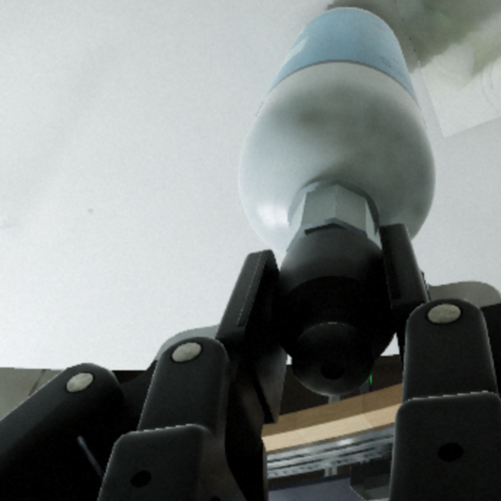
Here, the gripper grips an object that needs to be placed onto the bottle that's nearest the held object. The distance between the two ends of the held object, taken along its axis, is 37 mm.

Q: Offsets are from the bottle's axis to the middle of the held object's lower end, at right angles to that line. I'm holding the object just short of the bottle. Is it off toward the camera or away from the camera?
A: It's off away from the camera.

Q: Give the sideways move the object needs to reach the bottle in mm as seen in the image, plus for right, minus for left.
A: -2 mm

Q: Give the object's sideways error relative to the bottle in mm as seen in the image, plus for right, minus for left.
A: +2 mm

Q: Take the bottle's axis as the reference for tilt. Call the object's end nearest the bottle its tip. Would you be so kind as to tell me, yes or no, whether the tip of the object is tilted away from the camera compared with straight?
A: Yes

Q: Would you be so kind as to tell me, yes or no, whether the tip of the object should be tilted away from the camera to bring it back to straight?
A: No
